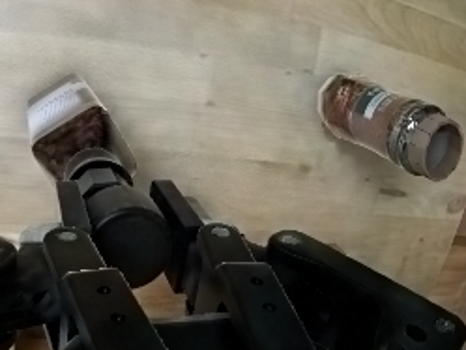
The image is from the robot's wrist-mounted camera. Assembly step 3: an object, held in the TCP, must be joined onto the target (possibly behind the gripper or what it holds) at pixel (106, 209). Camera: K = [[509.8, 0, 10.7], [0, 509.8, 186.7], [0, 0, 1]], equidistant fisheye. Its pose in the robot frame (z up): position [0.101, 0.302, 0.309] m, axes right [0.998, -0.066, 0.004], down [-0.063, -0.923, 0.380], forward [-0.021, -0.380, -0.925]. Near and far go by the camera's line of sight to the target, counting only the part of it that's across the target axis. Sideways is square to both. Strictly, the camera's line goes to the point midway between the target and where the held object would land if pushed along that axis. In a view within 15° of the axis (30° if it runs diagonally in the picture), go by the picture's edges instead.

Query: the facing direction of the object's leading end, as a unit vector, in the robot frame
[0.00, -0.01, -1.00]
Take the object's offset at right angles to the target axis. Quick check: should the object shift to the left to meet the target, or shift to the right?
It should shift to the left.
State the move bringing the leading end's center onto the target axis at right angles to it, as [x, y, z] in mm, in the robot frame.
[-0.4, -3.9, 0.0]
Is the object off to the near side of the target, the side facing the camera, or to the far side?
near
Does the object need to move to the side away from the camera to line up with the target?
Yes
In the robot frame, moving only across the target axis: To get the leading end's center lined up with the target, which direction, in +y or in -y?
-y
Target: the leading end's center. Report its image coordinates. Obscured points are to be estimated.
(118, 224)
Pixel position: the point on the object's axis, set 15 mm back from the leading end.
(128, 246)
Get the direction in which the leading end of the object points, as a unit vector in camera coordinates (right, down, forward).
[0.00, -0.37, 0.93]
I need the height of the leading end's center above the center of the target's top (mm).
20 mm
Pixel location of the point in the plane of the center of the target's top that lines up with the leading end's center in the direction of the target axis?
(107, 199)
